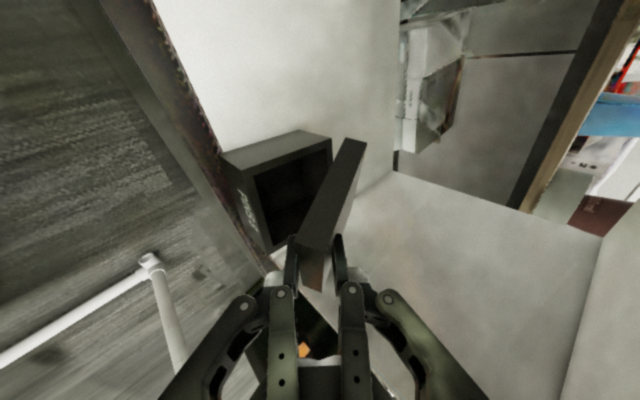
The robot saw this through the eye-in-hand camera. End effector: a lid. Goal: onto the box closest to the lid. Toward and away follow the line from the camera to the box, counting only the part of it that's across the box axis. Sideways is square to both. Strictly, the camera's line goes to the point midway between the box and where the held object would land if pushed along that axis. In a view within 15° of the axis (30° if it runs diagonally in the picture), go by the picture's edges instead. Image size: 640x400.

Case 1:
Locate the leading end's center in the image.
(322, 216)
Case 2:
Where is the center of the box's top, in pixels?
(299, 197)
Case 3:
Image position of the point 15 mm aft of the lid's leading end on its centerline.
(338, 222)
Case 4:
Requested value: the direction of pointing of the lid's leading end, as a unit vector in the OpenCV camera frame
[-0.93, -0.30, 0.20]
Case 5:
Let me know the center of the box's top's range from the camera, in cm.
22.7 cm
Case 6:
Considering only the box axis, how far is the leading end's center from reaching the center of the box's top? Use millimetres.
45 mm
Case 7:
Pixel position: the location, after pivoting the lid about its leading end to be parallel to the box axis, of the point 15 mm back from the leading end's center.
(334, 224)
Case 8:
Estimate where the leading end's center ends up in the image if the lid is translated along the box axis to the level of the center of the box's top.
(293, 197)
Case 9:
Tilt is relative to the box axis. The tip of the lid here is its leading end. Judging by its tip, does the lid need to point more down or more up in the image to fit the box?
up
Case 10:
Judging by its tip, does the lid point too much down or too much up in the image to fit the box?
down
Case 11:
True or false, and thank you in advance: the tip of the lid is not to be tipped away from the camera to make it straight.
False
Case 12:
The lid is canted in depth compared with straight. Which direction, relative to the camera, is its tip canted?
Toward the camera
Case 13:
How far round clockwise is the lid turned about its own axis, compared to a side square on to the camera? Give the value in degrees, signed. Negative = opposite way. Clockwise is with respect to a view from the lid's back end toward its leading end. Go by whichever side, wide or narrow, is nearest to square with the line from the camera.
+29
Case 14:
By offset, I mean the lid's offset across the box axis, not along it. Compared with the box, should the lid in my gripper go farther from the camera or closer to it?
It should go farther from the camera.
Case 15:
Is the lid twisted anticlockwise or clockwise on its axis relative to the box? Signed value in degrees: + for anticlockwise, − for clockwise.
+15
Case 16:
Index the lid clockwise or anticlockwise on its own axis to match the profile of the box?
clockwise
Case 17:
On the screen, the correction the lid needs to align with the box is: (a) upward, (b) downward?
(a) upward
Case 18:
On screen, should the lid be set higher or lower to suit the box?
higher
